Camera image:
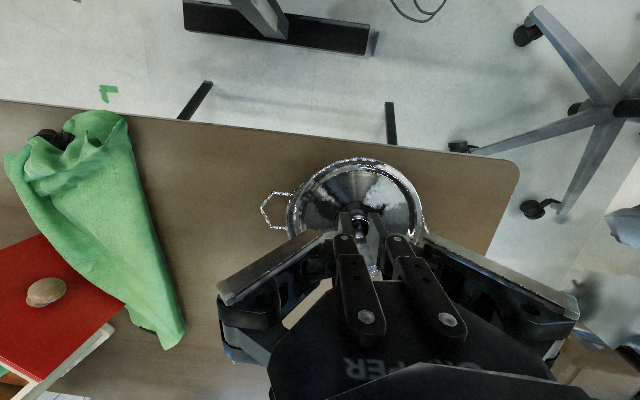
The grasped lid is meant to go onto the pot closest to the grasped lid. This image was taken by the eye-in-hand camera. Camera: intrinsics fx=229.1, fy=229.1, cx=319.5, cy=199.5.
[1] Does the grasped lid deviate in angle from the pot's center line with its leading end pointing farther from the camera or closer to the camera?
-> Farther

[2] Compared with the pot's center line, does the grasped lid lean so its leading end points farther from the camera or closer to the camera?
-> Farther

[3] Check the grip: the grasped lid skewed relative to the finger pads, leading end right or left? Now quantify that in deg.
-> 2.5° right

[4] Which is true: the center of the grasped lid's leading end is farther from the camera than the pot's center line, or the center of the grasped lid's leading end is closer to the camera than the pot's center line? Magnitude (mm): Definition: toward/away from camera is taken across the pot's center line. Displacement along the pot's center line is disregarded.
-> 7 mm closer

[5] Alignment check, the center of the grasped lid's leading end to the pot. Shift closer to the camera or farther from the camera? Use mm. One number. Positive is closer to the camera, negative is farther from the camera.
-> -7
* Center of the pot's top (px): (344, 224)
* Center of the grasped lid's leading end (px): (356, 221)
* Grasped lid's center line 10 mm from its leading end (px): (358, 226)
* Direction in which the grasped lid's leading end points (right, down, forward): [0.06, -0.25, 0.97]
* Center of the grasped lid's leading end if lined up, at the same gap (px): (344, 230)
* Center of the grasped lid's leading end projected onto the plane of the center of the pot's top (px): (355, 216)
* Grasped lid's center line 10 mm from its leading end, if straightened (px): (357, 227)
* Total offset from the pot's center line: 12 mm
